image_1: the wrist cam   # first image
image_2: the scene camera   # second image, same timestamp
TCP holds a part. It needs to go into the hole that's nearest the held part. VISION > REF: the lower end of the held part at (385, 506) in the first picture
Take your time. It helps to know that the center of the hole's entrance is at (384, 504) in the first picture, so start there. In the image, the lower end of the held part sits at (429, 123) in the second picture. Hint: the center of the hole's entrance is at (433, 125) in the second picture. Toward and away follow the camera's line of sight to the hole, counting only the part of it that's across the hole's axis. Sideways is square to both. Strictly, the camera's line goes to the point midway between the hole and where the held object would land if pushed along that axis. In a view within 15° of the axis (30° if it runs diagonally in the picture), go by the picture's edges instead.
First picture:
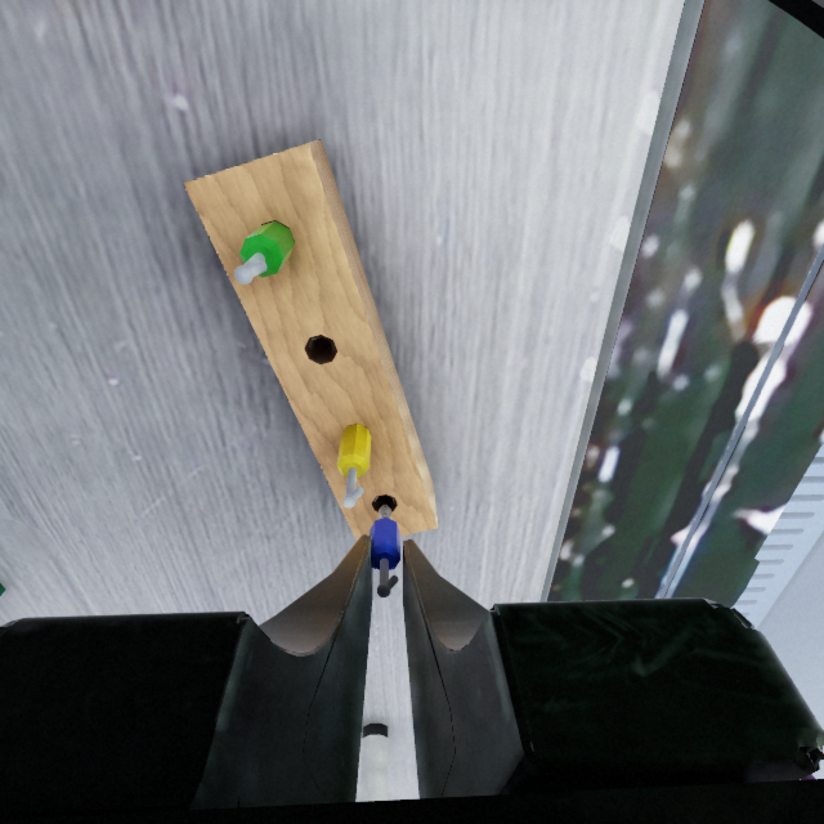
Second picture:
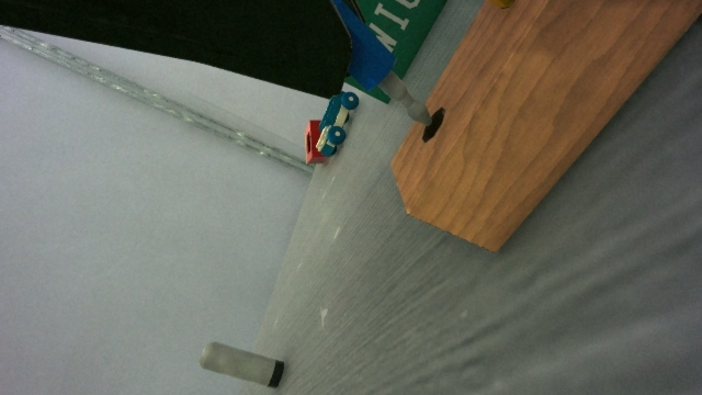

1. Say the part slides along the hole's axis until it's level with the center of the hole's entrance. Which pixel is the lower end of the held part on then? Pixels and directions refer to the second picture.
(433, 125)
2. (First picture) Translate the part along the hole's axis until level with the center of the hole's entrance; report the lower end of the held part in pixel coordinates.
(385, 504)
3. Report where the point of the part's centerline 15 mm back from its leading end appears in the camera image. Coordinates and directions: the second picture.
(387, 81)
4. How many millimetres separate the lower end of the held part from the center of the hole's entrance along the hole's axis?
1 mm
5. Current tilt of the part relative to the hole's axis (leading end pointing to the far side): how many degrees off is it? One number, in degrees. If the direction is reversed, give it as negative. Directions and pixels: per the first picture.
17
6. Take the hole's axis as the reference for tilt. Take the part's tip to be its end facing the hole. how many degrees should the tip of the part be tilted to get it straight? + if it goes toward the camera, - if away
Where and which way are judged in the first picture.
+17°
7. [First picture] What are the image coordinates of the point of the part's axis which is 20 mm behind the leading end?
(384, 535)
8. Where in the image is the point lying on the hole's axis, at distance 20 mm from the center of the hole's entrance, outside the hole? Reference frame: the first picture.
(383, 547)
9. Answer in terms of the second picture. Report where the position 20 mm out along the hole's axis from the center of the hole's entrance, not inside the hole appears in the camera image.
(361, 87)
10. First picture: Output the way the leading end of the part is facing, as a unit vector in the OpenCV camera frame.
[-0.05, -0.27, 0.96]
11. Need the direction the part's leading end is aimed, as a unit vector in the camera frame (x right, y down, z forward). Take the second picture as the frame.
[0.74, 0.56, 0.38]
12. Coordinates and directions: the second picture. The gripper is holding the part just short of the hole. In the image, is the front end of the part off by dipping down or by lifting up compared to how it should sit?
down
